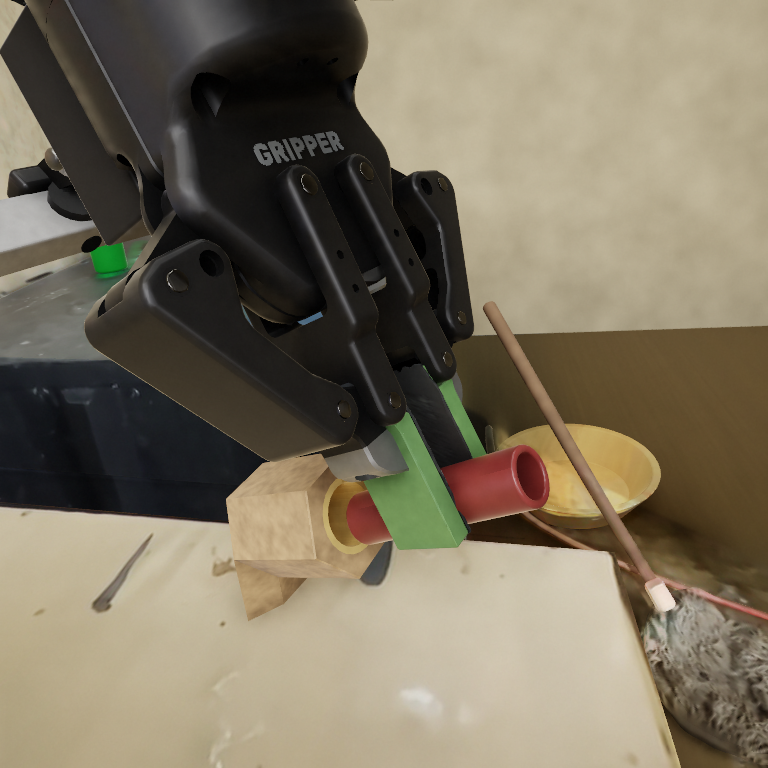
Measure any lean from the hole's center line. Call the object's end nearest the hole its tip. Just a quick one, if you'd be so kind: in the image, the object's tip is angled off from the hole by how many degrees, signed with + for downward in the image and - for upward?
+7°
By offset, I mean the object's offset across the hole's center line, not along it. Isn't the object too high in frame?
No
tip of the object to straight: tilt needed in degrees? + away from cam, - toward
-4°
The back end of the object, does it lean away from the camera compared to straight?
No
